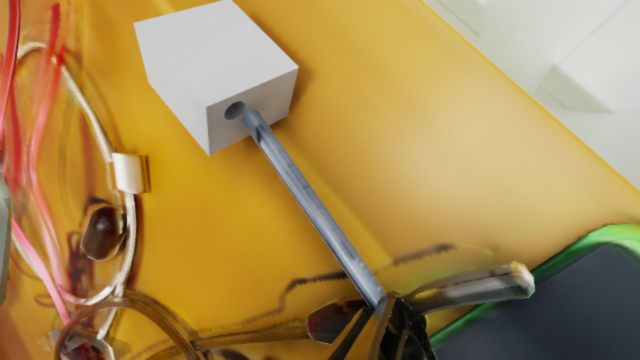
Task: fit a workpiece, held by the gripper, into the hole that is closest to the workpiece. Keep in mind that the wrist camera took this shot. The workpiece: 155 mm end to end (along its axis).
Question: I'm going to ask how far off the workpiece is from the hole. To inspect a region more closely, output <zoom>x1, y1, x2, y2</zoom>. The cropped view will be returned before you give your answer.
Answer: <zoom>200, 70, 310, 180</zoom>
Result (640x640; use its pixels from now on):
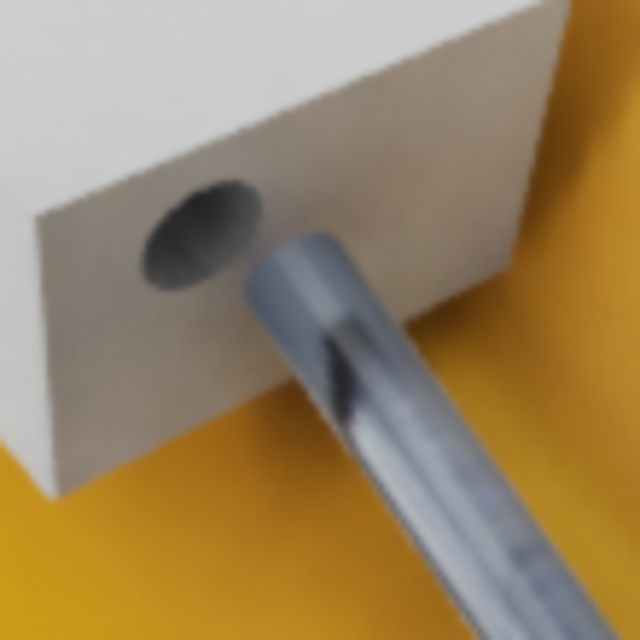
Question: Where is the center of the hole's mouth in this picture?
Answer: [202, 236]
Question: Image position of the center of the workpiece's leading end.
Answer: [292, 270]
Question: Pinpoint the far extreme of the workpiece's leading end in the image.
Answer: [309, 290]
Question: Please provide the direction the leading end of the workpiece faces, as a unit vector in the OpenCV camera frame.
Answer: [-0.57, -0.79, 0.21]
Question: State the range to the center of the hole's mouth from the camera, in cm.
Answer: 12.4 cm
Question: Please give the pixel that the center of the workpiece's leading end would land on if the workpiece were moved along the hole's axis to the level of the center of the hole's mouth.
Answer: [270, 246]
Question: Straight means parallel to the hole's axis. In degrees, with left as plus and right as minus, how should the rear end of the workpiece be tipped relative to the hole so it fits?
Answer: -6°
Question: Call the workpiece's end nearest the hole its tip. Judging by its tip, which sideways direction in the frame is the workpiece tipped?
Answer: Right
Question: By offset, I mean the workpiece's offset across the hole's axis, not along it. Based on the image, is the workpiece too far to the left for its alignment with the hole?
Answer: No
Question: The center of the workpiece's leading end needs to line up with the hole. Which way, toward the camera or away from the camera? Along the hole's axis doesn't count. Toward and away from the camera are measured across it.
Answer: Toward
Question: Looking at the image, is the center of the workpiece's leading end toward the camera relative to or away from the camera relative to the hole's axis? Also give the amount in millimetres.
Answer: Away, 5.9 mm
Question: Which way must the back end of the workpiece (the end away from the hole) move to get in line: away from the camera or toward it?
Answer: Toward it
